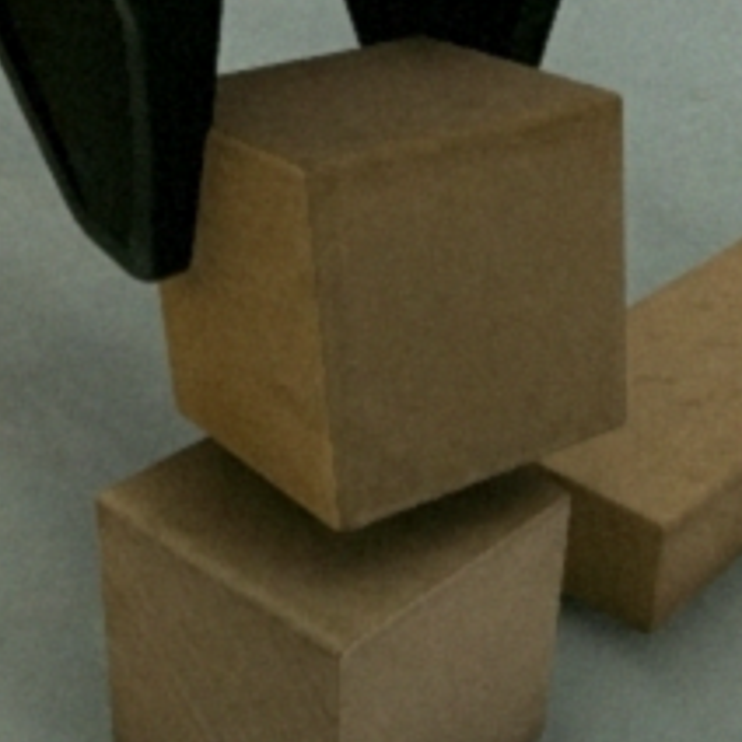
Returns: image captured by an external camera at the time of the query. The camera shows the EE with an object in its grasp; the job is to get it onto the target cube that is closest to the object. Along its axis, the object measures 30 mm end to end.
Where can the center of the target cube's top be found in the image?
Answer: [338, 490]
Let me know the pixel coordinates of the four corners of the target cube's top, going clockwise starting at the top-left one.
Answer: [86, 491], [336, 363], [578, 489], [340, 654]
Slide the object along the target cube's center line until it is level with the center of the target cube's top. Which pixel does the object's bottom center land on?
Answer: [396, 455]
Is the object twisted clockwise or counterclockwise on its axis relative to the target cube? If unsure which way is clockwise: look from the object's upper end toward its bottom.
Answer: clockwise
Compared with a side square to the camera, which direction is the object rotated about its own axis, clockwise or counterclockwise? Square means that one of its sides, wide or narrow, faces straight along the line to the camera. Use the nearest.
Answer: counterclockwise
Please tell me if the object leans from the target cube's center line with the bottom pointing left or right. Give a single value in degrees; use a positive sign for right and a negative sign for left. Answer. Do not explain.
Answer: 6
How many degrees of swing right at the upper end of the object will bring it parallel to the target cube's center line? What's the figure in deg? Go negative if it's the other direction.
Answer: 6
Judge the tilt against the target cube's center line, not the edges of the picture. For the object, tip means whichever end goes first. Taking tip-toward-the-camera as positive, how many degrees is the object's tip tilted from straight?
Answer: 7 degrees
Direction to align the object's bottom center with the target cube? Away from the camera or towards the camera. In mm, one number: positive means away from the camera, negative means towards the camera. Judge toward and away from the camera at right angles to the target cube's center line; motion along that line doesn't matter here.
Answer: -5.7
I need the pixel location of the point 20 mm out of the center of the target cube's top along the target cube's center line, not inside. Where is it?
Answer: [343, 289]
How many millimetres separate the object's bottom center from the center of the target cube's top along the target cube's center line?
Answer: 3.8 mm
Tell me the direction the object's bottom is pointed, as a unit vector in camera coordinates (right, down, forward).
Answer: [0.03, 0.91, 0.41]
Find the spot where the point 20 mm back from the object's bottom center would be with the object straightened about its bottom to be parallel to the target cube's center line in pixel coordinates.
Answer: [406, 219]
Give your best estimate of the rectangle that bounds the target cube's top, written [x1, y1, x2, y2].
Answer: [86, 363, 578, 654]
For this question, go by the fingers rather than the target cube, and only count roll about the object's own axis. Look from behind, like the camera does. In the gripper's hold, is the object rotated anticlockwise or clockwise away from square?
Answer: It's rotated clockwise by 8 degrees.
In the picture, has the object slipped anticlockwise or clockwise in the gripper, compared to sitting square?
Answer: clockwise
